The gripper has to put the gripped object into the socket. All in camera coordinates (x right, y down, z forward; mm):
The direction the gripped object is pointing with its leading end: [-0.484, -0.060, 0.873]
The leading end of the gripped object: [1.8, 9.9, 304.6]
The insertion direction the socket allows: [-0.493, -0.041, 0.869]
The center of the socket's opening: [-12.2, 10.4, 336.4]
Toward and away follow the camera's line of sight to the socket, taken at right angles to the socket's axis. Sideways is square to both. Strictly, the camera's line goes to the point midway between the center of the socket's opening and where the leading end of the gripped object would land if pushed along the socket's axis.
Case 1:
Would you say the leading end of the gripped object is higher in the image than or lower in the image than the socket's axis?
Higher
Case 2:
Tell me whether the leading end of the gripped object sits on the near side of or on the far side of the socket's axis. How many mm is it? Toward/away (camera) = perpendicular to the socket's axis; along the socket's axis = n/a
4 mm to the near side
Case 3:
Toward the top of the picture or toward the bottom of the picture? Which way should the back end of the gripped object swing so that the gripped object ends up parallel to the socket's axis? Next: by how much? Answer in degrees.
1° up
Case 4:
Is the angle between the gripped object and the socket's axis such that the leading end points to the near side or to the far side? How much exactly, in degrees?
0°
